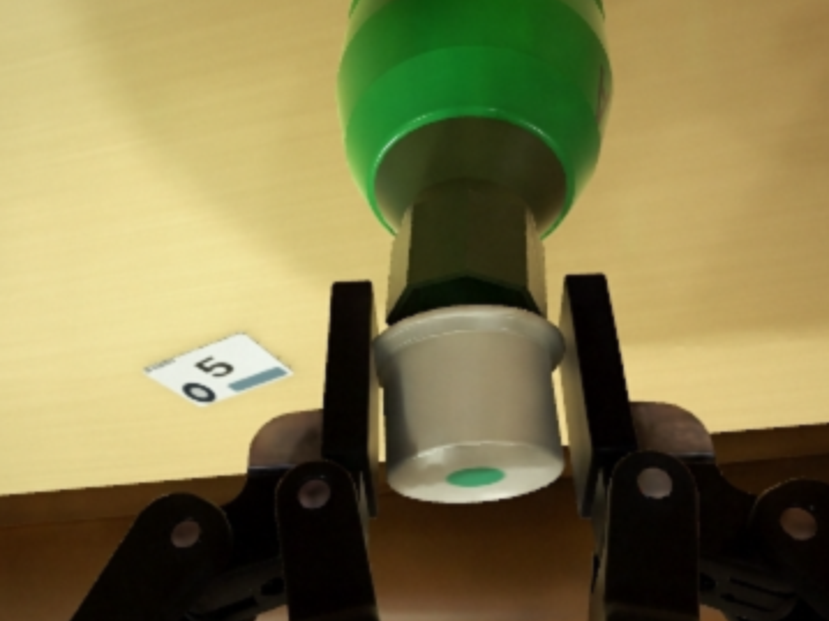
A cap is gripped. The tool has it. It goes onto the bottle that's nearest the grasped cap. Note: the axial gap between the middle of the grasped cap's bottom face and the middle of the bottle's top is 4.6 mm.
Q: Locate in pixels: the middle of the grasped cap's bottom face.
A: (463, 352)
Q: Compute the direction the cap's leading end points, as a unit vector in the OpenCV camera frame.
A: [-0.05, -0.88, 0.48]
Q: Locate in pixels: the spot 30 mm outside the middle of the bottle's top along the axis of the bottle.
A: (461, 471)
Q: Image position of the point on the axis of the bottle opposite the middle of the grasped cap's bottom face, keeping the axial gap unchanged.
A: (464, 344)
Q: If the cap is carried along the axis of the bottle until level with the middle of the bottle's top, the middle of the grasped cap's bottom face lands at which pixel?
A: (464, 331)
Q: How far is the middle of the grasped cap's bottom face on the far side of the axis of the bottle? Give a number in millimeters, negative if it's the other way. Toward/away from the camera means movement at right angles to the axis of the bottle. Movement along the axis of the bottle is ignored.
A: 2.2
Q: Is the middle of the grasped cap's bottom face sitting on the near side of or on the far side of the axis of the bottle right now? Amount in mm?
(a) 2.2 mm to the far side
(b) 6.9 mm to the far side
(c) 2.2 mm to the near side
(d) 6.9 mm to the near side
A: a
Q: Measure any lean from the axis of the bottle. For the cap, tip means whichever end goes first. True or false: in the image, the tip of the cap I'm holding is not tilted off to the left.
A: False
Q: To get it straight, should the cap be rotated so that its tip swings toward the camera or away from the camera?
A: Away from the camera
